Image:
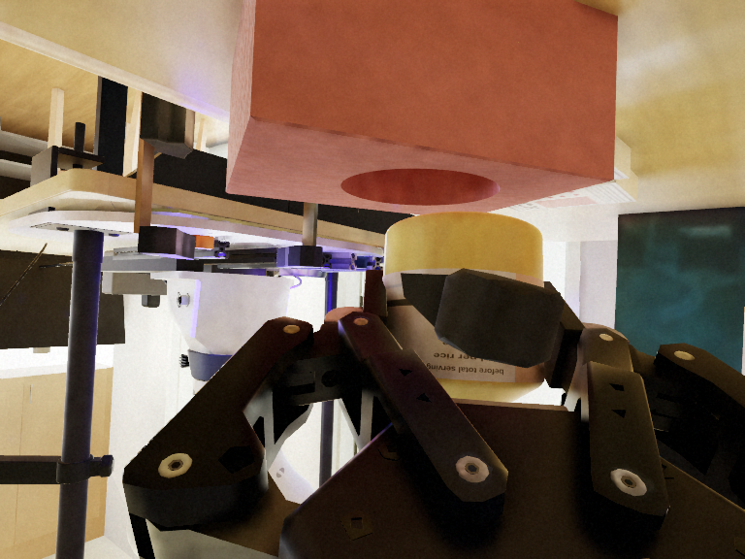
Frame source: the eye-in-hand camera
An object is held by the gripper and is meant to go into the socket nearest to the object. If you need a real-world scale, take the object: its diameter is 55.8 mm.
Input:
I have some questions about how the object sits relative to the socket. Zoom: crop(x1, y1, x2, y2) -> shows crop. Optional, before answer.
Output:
crop(230, 50, 630, 450)
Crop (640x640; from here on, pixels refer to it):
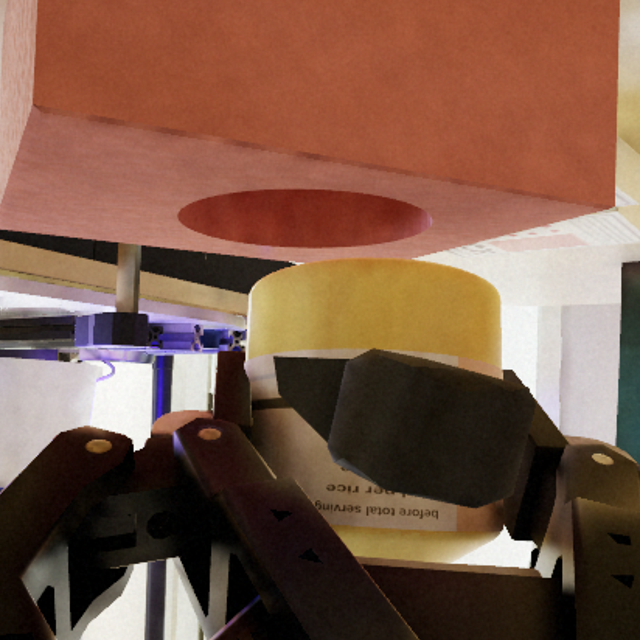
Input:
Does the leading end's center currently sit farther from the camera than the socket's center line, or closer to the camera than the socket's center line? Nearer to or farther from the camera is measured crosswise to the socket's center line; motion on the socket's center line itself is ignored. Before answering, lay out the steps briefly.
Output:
Leading end at [371, 288], socket at [303, 223]
Gap along the axis ≈ 15.3 mm
Pushed straight in, it lands at [373, 221]
Its miss has a component of 2.7 px closer to the camera
Scale that way ≈ 1.02 px/mm
Offset = 2.7 / 1.02 = 2.6 mm
Answer: closer
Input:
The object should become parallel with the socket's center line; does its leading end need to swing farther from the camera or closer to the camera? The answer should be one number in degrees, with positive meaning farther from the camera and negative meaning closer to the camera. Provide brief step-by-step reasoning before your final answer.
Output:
If it were straight, the object would be seen about 82° from end-on
It's seen about 75° from end-on
Its tail end leans 82 - 75 = 7° closer to the camera, so its leading end points farther from the camera
Answer: -7
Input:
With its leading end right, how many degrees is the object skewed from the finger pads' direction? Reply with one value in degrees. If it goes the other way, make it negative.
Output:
-1
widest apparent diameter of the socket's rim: 254 px
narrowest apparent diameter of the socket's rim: 59 px
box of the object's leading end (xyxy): [254, 252, 494, 315]
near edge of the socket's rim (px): [297, 188]
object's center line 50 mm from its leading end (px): [364, 515]
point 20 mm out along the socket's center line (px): [299, 309]
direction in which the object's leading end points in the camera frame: [0.06, -0.99, 0.15]
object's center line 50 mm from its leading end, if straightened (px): [363, 512]
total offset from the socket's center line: 16.2 mm
